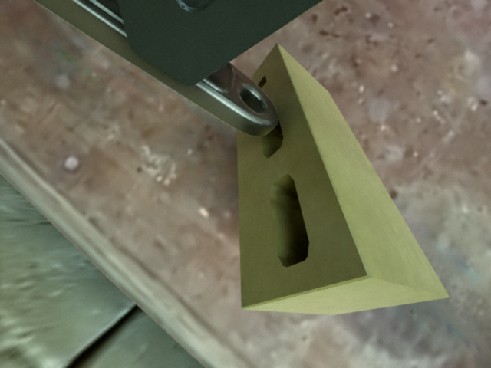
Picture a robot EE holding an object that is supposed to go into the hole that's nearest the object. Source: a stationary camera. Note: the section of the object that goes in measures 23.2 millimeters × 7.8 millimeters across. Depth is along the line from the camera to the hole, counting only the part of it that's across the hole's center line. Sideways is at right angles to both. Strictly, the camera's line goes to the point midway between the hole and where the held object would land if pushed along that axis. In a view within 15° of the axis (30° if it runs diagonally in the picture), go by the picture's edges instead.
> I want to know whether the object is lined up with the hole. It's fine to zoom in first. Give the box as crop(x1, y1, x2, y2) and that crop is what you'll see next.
crop(50, 0, 340, 290)
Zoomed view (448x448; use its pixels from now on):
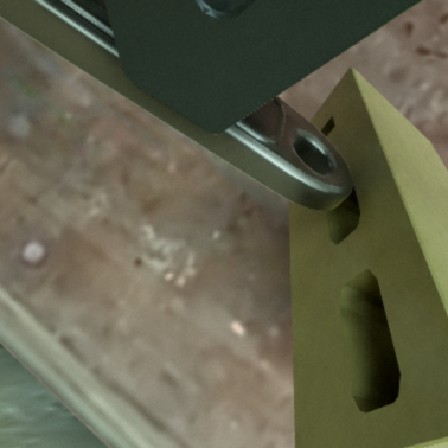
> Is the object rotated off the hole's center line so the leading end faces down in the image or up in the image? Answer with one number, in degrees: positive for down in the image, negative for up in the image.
1
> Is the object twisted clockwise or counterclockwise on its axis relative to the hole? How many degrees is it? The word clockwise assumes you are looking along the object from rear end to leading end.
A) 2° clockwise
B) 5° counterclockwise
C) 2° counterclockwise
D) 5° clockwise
D
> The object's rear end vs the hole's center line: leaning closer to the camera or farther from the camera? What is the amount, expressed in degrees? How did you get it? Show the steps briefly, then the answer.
If it were straight, the object would be seen about 61° from end-on
It's seen about 66° from end-on
Its rear end leans 66 - 61 = 5° farther from the camera, so its leading end points closer to the camera
=> 5° farther
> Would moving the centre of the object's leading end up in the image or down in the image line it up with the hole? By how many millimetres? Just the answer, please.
2.7 mm down
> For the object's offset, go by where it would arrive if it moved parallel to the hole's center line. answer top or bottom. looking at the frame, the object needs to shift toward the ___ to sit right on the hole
bottom
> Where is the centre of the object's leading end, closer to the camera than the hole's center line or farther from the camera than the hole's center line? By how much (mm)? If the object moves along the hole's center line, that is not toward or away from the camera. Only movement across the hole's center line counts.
4.8 mm closer
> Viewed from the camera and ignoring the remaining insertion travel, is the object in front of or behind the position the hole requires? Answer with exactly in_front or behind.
in_front
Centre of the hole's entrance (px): (340,201)
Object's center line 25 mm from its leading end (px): (252,124)
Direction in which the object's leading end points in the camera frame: [0.80, 0.40, 0.44]
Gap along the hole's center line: 2.5 mm
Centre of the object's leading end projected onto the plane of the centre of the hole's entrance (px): (354,197)
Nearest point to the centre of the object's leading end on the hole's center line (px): (332,196)
